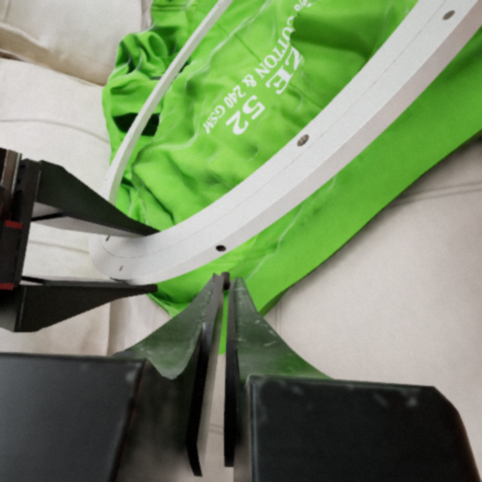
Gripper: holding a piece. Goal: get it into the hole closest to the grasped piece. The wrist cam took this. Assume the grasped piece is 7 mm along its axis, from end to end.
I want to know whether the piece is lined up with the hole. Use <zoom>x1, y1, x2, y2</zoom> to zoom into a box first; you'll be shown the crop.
<zoom>160, 230, 260, 330</zoom>
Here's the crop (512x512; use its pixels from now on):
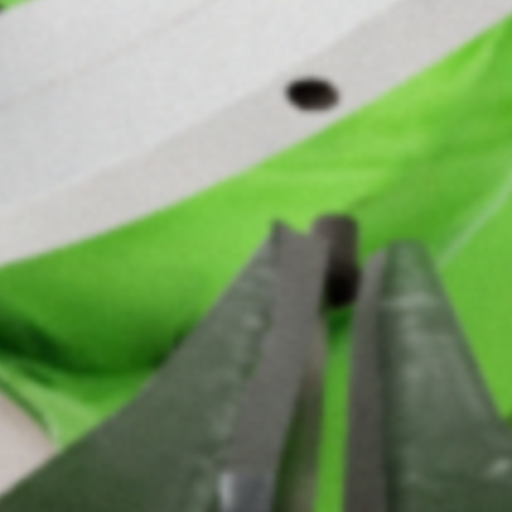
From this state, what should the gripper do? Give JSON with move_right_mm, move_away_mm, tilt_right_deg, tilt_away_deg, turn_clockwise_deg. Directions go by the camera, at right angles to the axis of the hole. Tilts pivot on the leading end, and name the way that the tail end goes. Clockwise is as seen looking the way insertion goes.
{"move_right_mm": -3.0, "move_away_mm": -6.1, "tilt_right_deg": -3, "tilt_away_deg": 11, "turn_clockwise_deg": 0}
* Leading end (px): (334, 230)
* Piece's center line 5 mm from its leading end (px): (333, 274)
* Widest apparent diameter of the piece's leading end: 51 px
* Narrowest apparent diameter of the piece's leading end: 36 px
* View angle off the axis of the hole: 52°
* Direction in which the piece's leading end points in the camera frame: [-0.02, -0.63, 0.77]
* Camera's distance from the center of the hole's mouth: 15.9 cm
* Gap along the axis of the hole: 9.1 mm
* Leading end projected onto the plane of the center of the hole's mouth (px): (343, 142)
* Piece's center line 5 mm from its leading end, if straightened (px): (329, 281)
